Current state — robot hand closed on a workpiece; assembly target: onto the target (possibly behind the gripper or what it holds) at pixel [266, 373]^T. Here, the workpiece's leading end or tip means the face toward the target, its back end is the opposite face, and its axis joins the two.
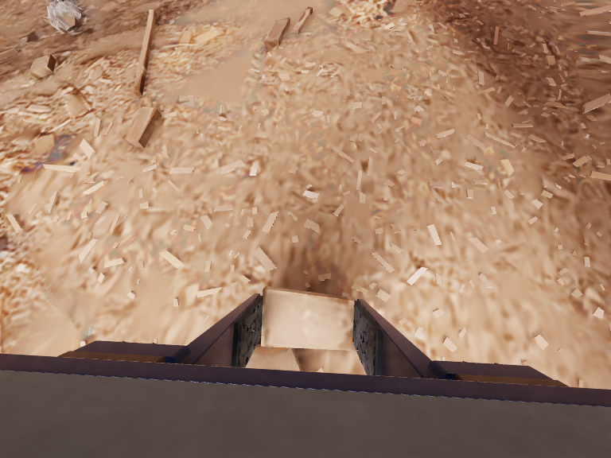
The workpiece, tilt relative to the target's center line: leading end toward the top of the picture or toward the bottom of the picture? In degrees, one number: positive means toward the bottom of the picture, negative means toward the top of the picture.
-18
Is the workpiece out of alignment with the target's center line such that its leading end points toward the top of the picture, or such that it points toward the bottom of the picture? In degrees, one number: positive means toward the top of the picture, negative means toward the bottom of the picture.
18
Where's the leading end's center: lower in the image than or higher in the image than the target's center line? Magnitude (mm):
Higher, 33 mm
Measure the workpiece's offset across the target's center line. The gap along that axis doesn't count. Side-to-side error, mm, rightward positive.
25 mm
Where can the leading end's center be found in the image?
(307,315)
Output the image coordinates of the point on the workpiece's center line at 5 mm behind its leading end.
(307,317)
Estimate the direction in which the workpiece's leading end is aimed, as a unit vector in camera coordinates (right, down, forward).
[0.02, 0.07, 1.00]
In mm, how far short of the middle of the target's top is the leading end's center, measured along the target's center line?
Hard to tell when looking along the axis: roughly 0 to 15 mm. A side view would help.
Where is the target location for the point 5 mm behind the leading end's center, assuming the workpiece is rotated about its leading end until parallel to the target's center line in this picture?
(307,314)
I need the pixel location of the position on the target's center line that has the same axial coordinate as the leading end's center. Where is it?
(264,375)
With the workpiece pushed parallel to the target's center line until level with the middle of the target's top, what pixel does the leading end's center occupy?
(307,315)
